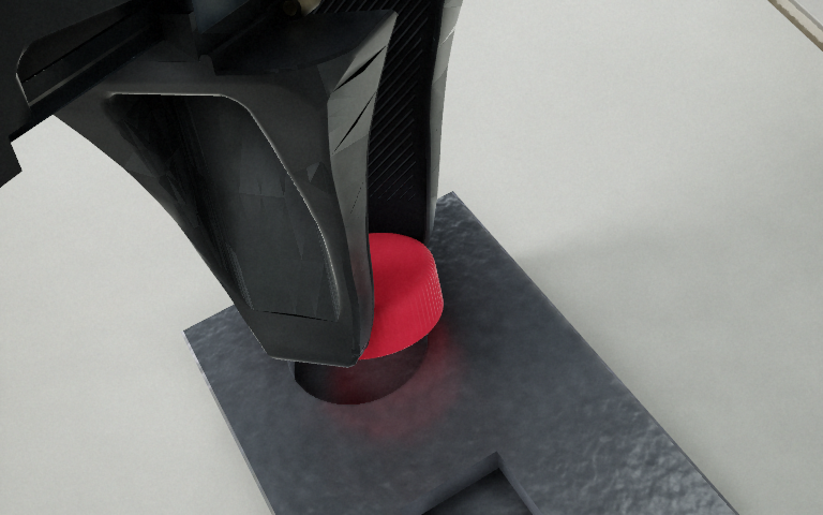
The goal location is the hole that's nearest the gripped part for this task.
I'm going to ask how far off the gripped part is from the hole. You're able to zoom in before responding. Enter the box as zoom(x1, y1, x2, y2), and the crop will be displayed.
zoom(240, 230, 520, 510)
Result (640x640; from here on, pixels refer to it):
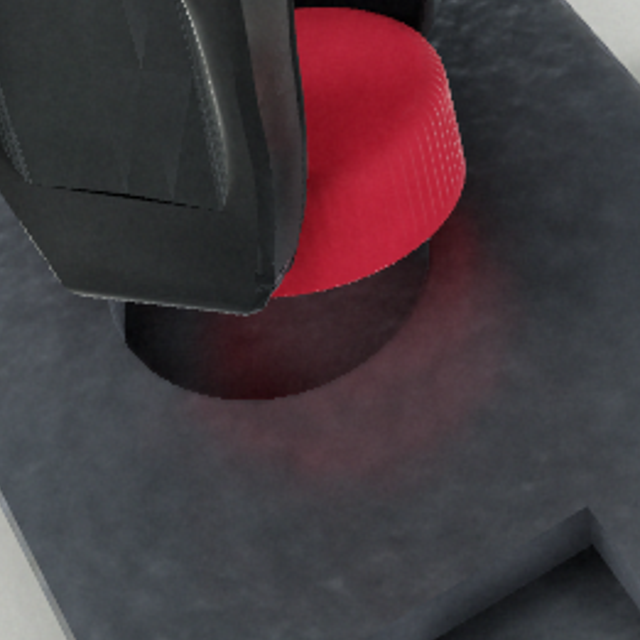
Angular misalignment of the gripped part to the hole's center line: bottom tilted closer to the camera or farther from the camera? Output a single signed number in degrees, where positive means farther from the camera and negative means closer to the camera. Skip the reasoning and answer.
-17
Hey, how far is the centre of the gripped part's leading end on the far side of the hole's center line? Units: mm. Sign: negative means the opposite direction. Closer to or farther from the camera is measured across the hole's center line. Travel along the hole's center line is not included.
1
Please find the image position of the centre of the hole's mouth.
(267, 257)
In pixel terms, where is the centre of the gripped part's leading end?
(304, 192)
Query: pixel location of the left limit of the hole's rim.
(109, 306)
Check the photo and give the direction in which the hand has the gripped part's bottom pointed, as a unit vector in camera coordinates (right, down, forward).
[0.18, 0.82, 0.54]
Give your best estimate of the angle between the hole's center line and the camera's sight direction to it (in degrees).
36
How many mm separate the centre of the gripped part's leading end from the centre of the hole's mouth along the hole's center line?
6 mm
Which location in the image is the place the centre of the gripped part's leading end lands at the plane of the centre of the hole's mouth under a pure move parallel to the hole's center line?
(315, 231)
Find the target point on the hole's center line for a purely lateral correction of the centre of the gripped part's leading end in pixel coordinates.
(254, 218)
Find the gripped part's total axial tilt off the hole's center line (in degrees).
17
